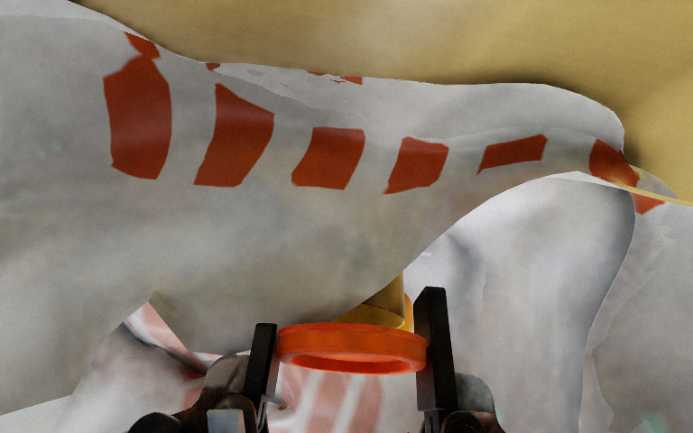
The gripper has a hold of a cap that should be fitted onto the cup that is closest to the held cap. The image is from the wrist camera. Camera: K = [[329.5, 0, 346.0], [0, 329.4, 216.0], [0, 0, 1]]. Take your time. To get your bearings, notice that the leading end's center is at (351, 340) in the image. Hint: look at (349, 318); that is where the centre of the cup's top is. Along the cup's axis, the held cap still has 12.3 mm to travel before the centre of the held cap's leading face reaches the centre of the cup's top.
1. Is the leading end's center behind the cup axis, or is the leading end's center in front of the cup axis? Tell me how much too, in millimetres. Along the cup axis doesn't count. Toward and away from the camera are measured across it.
in front, 17.7 mm
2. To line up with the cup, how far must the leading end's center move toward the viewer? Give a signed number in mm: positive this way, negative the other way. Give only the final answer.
-17.7
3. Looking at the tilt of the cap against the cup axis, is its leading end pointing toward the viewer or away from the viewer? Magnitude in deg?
0°
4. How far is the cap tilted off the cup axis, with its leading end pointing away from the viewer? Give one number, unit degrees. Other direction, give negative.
0
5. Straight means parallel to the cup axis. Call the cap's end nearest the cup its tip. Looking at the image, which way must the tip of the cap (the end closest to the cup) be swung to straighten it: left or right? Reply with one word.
right
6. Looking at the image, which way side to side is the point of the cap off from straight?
Left
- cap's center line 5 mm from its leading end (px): (351, 356)
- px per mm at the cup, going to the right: 2.4
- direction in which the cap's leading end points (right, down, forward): [0.04, -0.85, 0.53]
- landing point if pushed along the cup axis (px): (354, 306)
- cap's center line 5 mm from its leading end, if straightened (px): (350, 356)
